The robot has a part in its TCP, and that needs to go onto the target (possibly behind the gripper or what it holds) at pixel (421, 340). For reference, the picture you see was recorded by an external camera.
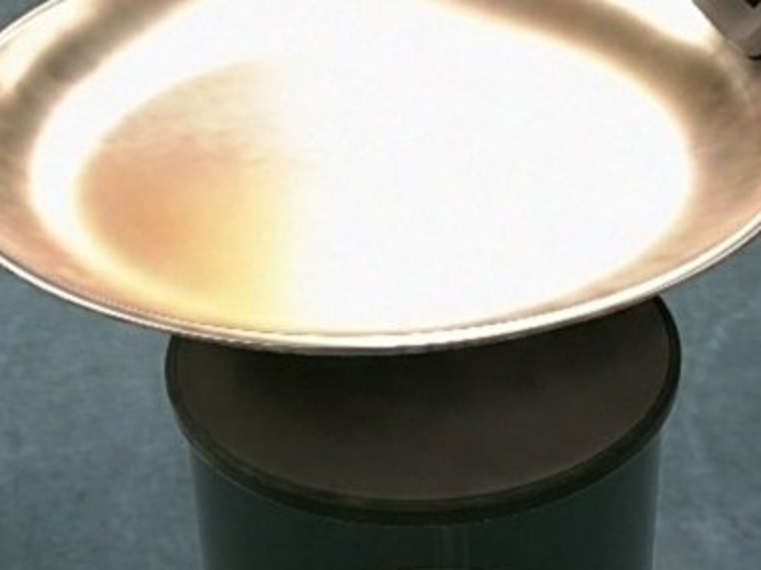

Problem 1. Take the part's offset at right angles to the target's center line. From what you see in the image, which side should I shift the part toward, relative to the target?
The right
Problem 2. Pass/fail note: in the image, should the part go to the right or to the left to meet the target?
To the right
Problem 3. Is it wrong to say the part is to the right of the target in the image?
Yes
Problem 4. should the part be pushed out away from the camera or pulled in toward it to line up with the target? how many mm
pulled in toward the camera, 18.7 mm
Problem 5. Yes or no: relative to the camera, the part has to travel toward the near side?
Yes
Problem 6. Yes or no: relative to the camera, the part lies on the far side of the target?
Yes
